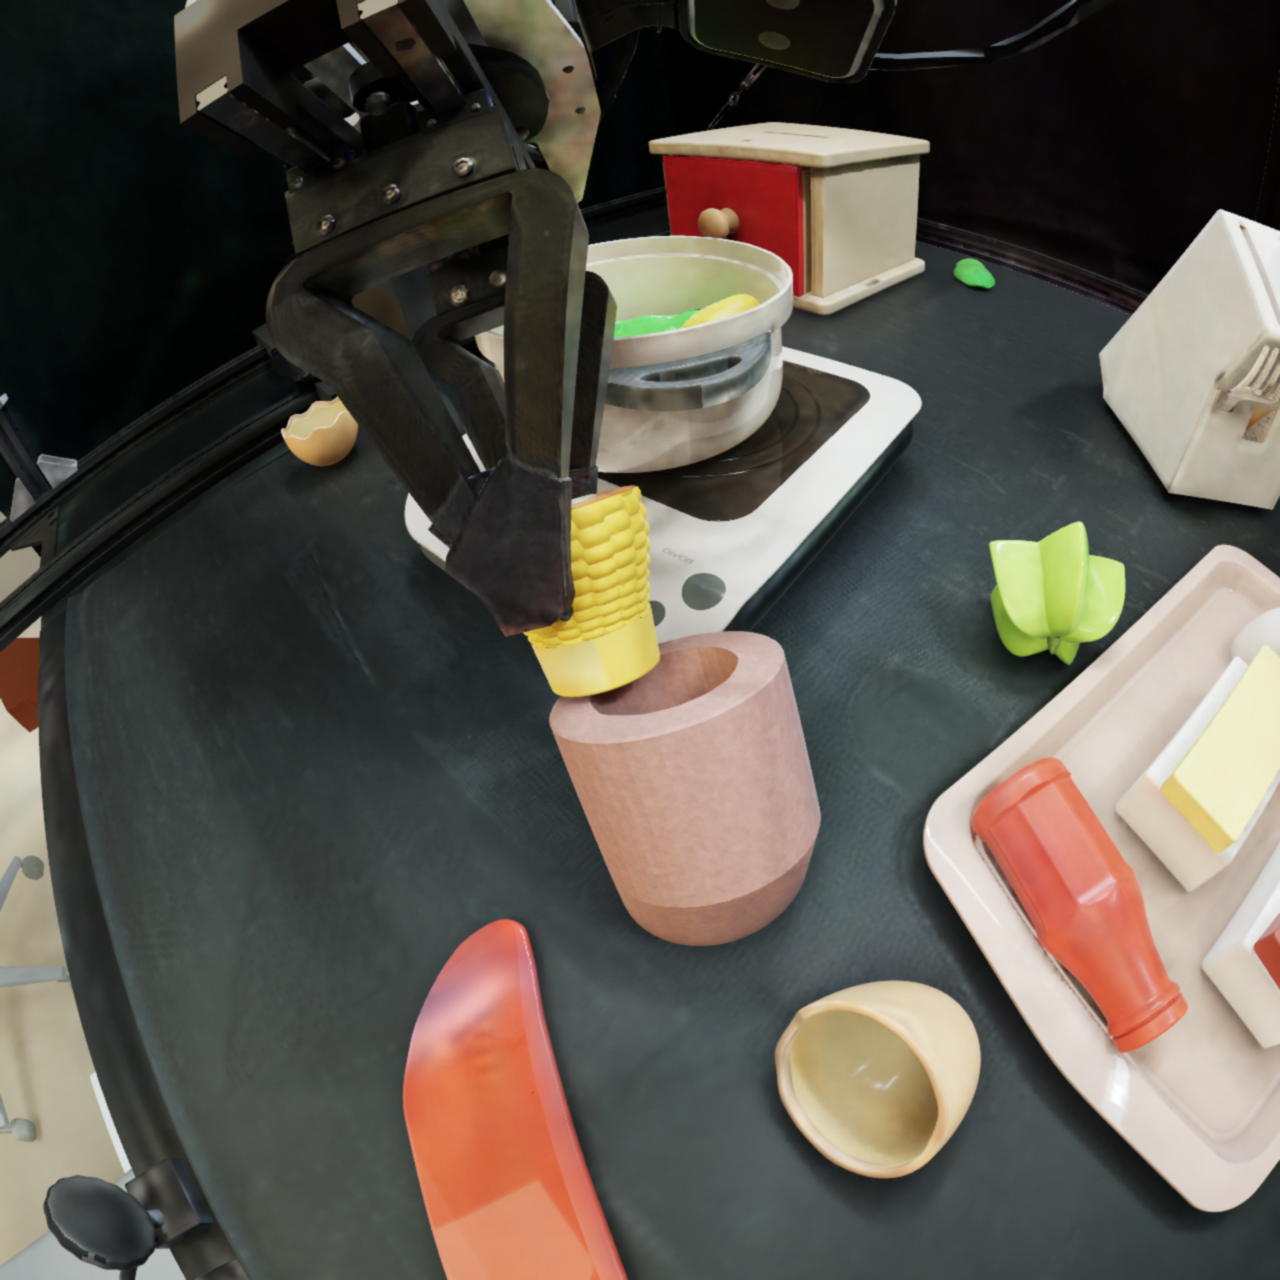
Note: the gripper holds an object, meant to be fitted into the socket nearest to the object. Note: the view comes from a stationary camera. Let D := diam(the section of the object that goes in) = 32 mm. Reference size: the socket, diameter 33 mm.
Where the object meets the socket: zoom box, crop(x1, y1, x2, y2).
crop(400, 490, 820, 910)
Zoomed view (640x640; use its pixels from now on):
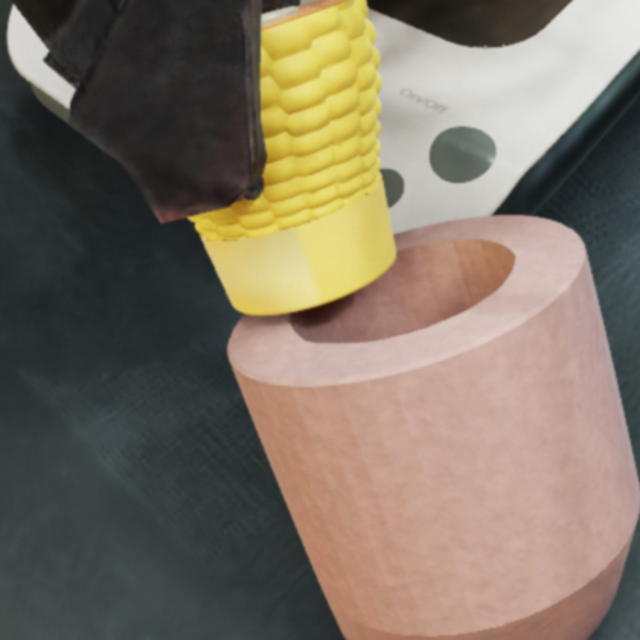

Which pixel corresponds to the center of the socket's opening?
[402, 287]

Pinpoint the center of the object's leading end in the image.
[314, 279]

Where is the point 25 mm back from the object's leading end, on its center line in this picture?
[264, 122]

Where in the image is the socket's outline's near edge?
[421, 329]

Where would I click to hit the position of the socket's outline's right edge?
[514, 250]

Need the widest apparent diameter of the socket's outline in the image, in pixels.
234 px

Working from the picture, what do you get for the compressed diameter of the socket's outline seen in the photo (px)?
82 px

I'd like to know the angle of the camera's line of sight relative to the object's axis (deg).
72 degrees

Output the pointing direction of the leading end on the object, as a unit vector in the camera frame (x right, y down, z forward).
[0.28, 0.92, 0.27]

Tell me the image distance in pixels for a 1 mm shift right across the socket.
7.2

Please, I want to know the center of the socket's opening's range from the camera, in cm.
14.1 cm

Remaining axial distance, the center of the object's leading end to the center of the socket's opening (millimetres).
1 mm

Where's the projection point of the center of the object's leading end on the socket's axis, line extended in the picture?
[399, 279]

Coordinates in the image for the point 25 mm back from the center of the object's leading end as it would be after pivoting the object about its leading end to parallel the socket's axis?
[261, 123]

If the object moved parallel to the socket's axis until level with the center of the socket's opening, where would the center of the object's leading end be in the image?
[317, 286]

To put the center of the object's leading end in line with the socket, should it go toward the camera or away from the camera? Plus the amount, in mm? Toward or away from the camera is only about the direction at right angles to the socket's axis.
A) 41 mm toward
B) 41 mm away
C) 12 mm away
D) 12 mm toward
D

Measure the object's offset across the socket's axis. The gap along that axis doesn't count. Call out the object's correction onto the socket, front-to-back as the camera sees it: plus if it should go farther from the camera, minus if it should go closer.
-12 mm

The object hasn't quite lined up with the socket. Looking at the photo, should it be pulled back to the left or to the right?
It should be pulled back to the right.

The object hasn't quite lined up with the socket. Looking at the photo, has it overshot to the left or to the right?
It has overshot to the left.

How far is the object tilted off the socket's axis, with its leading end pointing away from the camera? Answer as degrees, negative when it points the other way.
0
